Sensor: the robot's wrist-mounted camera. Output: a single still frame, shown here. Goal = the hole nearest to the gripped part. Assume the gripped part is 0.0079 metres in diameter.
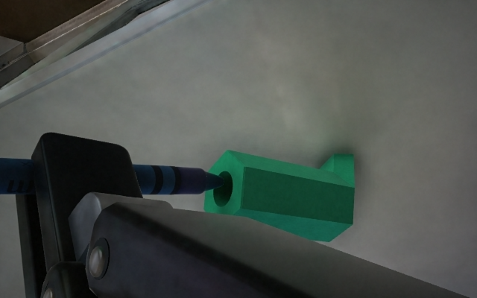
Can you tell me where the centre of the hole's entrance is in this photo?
(222, 188)
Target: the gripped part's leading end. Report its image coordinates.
(222, 181)
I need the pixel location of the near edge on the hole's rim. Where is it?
(232, 190)
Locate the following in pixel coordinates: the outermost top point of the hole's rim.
(225, 171)
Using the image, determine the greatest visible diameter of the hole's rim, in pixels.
36 px
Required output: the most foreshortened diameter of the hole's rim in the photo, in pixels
19 px
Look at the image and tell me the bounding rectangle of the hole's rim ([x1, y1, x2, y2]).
[213, 171, 232, 206]
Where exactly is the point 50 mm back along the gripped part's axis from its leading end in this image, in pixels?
(64, 177)
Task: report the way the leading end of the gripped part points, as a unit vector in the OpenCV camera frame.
[0.73, 0.06, 0.69]
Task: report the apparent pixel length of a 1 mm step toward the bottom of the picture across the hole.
3.3
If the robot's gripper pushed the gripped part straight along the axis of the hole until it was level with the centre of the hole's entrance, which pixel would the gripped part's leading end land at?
(224, 182)
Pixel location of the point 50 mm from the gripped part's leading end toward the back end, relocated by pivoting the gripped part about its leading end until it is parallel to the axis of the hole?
(54, 152)
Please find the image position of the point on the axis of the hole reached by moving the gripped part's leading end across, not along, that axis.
(220, 188)
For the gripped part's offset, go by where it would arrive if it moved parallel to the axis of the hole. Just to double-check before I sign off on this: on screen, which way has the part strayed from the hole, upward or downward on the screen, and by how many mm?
Upward, 2 mm
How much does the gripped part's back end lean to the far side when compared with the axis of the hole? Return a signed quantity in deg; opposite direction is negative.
-11
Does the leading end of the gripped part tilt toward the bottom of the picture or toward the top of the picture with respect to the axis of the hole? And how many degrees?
up, 6°
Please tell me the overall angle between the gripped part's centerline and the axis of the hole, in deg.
12°
